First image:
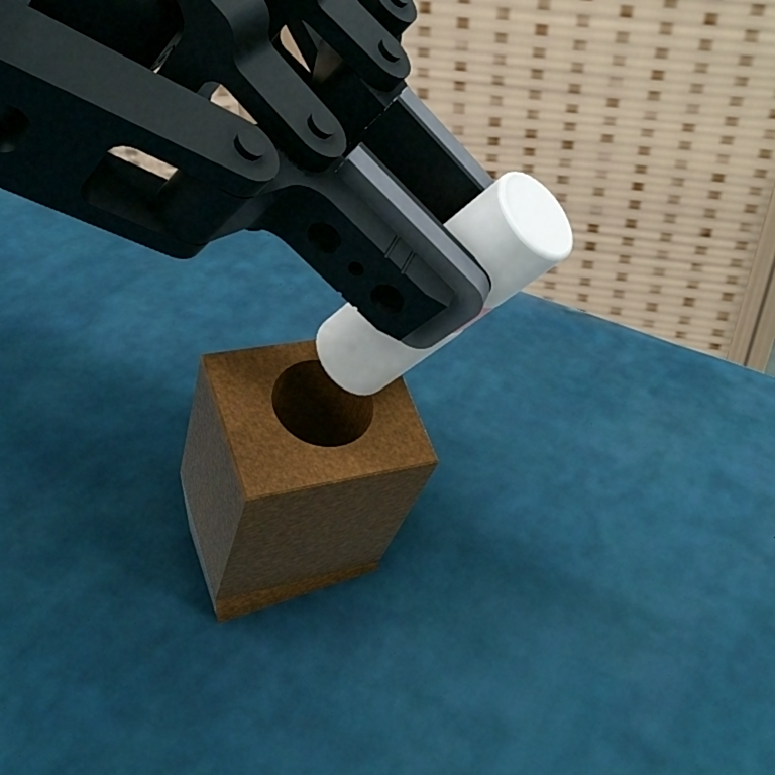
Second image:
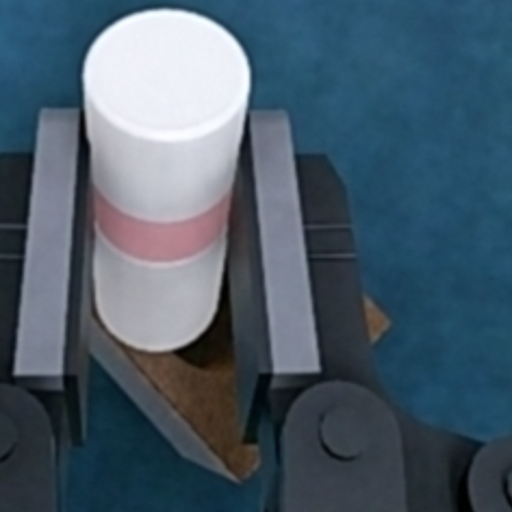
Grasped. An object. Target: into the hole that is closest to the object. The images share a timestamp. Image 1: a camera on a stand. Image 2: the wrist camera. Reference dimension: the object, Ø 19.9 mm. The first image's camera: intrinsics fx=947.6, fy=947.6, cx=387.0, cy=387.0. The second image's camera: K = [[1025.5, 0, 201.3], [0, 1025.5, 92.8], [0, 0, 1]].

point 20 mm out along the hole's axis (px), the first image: (343,350)
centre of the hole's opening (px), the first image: (323,402)
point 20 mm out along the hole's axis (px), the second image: (248,292)
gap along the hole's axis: 4.3 mm
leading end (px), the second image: (156,295)
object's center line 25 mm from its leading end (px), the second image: (160,218)
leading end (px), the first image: (350,357)
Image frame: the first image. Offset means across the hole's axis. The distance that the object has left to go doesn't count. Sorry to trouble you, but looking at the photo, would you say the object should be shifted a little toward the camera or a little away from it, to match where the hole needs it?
toward
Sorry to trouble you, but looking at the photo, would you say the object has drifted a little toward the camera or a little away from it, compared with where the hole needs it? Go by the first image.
away
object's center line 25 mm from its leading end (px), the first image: (419,304)
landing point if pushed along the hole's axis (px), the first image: (345,368)
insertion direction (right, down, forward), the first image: [-0.26, 0.56, 0.79]
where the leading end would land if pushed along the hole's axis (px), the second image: (153,297)
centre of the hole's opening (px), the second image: (220,300)
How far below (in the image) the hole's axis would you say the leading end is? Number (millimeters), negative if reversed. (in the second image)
-0.4
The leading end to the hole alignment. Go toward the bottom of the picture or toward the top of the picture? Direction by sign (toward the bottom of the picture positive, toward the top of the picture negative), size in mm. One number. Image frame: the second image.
0.4
